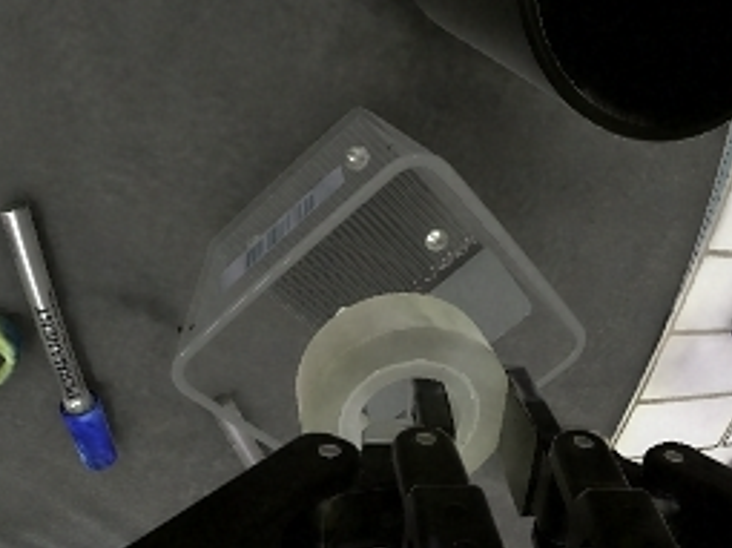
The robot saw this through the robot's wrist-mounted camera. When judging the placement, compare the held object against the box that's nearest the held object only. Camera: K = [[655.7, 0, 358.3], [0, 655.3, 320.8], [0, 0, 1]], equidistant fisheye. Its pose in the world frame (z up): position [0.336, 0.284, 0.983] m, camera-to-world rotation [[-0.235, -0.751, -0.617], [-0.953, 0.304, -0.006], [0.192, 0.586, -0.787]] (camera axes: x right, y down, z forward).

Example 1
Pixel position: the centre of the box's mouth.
[394, 361]
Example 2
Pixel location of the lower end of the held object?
[399, 380]
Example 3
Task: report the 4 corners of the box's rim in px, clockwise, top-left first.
[170, 376], [421, 153], [586, 346], [375, 500]
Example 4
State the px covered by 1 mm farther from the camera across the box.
2.4
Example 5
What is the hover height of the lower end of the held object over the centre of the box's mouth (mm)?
19.7 mm
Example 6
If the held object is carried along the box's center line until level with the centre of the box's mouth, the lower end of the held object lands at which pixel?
[383, 336]
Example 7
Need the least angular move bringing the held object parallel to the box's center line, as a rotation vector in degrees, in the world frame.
[0, -10, 0]
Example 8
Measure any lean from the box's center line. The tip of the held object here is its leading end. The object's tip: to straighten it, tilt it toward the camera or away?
Toward, by 10.1°.
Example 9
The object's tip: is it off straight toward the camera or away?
Away, by 10.1°.
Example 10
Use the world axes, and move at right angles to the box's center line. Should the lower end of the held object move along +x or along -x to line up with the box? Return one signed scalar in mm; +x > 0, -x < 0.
-11.0
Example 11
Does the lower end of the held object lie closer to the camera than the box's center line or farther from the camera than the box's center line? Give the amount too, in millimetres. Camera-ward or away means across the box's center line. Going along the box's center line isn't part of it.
Closer, 11.0 mm
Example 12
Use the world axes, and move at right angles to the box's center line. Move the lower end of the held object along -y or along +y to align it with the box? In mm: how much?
-y, 1.2 mm
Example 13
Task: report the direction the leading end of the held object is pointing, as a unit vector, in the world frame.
[-0.17, -0.01, -0.98]
